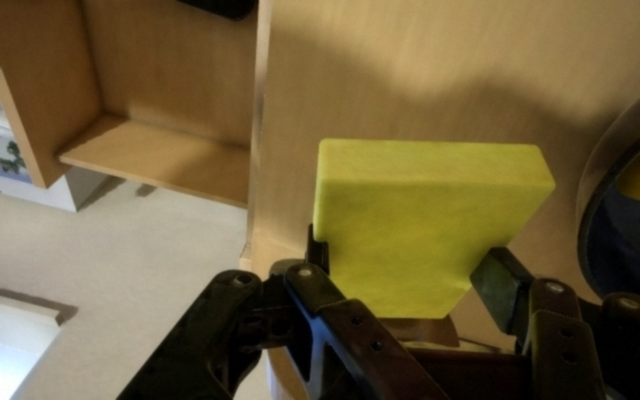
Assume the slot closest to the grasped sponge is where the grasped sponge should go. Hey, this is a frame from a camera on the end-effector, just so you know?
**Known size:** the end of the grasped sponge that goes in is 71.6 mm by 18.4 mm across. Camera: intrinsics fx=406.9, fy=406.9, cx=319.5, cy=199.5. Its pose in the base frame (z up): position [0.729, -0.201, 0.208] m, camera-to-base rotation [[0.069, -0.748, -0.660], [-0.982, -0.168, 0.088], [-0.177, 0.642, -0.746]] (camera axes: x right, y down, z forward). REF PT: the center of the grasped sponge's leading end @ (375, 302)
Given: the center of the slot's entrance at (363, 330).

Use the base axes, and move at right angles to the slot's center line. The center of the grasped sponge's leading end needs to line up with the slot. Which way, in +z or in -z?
-z
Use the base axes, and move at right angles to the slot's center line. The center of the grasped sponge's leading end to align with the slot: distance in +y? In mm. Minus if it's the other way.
1.5
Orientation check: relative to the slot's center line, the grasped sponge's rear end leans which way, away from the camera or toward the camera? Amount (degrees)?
12° toward
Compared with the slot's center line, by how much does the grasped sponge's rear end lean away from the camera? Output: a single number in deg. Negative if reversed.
-12
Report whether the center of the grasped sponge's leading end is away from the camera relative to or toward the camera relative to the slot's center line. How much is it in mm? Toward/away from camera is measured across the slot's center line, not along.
8.0 mm toward
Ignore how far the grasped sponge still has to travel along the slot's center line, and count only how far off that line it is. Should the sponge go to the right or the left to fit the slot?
It should go to the left.
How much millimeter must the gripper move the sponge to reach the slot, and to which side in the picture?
2.6 mm to the left
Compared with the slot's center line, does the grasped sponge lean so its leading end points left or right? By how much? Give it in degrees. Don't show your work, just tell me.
3° left
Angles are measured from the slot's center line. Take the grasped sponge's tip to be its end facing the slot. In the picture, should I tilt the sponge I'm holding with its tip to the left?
No
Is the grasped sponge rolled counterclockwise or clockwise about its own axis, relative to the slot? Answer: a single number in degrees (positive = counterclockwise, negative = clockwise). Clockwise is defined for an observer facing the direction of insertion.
12
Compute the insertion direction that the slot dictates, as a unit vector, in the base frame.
[-1.00, 0.00, 0.00]
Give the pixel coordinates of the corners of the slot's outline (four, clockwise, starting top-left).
(308, 305), (422, 329), (422, 357), (301, 332)
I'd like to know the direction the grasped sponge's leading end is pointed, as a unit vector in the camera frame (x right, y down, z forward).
[-0.05, 0.59, 0.81]
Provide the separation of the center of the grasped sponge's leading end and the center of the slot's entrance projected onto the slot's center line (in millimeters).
42.0
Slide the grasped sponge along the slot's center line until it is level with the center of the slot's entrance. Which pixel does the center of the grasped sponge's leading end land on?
(364, 343)
